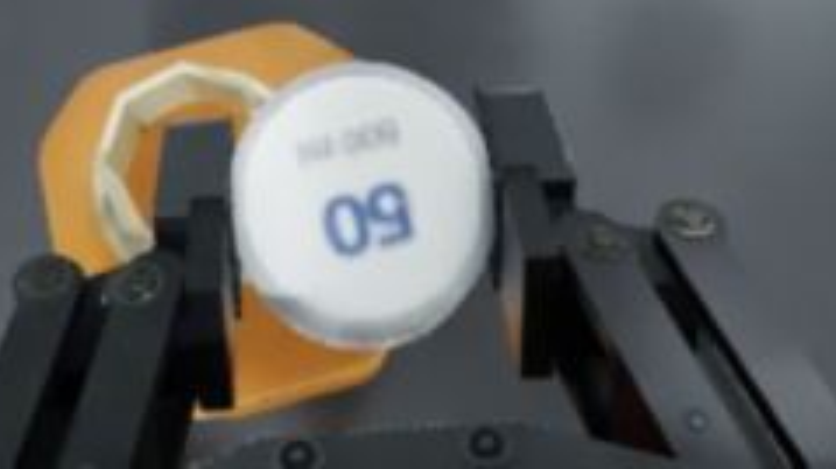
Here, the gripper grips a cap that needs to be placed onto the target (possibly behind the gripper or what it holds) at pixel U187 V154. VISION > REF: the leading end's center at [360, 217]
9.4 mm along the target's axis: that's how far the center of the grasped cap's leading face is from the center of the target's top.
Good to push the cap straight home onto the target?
Not yet. Move the cap 24 mm to the left and 10 mm toward the top of the picture. Then slide it straight on.
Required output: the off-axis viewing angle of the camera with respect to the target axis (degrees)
12.0°
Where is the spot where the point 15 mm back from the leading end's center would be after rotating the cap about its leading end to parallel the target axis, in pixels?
[360, 201]
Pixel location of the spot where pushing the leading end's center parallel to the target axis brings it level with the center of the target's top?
[360, 227]
